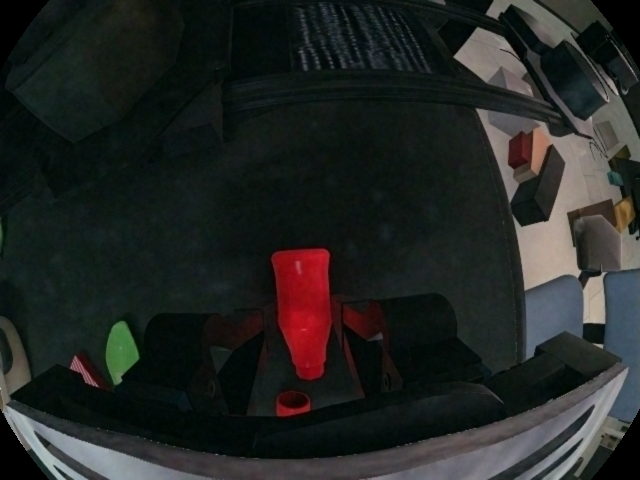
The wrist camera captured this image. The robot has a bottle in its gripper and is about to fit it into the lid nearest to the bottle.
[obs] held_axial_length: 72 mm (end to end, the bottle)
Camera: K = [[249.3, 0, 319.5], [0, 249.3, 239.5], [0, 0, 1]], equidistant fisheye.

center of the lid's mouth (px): (293, 399)
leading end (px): (310, 372)
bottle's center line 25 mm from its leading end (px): (306, 334)
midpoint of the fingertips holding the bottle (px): (304, 308)
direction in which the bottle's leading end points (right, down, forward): [0.07, 1.00, 0.01]
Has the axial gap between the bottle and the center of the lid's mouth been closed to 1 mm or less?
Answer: no
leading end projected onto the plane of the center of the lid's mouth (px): (308, 400)
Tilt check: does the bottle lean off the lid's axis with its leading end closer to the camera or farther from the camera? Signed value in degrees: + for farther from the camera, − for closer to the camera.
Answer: +1
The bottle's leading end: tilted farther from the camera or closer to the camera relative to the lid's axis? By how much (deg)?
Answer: 1° farther
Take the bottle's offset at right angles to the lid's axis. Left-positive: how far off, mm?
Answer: -9.0 mm
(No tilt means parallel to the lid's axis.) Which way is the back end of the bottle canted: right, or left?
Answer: It's canted left.
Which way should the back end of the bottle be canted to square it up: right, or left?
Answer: It should be canted right.
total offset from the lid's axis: 9.0 mm
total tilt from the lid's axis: 8°
